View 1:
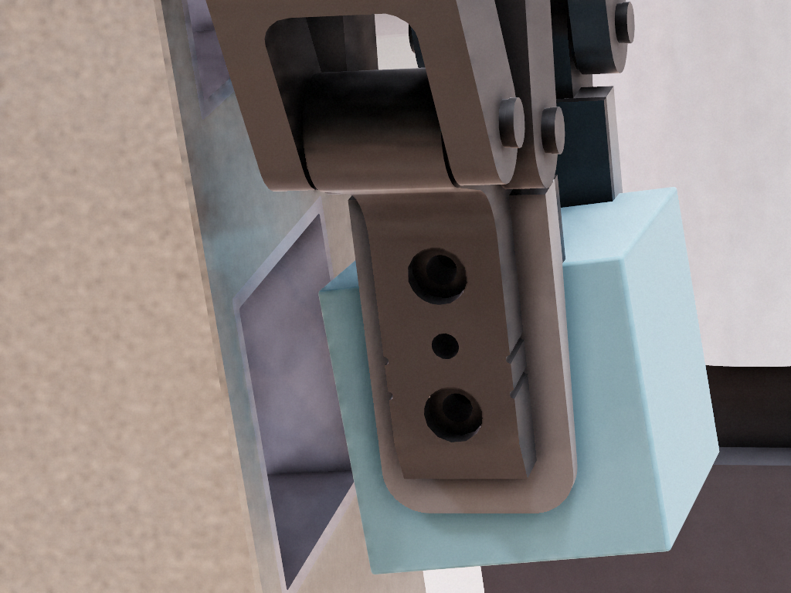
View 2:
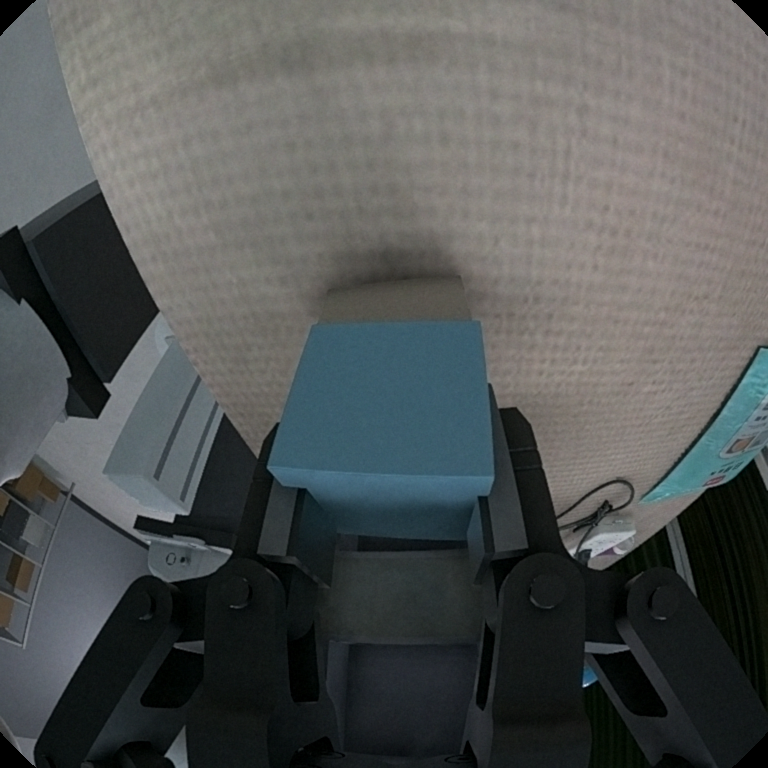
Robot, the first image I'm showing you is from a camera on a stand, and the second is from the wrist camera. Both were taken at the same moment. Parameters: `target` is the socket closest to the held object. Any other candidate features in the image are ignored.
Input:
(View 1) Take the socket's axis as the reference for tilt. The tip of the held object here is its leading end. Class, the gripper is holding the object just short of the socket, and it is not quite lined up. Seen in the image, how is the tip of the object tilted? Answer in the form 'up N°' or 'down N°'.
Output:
down 3°
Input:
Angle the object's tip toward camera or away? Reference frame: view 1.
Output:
toward
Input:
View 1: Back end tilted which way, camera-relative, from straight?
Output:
Toward the camera.
